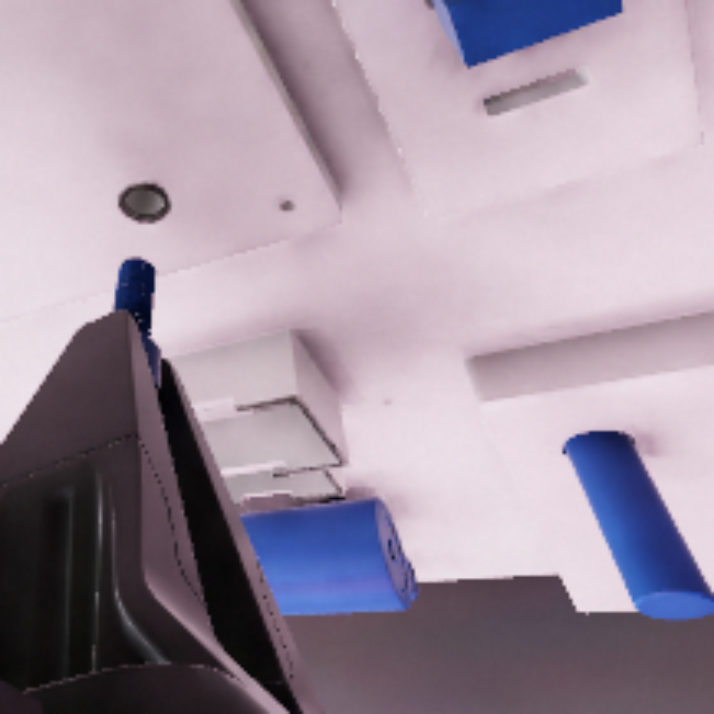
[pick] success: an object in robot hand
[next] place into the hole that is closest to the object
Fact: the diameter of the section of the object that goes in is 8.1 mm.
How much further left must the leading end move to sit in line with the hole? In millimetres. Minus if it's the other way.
0.4
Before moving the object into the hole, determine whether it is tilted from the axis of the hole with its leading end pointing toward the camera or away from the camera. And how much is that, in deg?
1.1 deg away
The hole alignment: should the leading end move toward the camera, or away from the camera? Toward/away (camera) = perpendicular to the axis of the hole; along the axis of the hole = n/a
Toward
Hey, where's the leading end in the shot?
(137, 269)
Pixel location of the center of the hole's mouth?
(144, 203)
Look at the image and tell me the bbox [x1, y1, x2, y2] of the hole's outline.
[125, 188, 163, 217]
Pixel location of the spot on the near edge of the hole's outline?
(146, 189)
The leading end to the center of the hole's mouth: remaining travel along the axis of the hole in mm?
16.8 mm
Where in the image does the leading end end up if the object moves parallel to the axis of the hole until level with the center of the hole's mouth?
(144, 214)
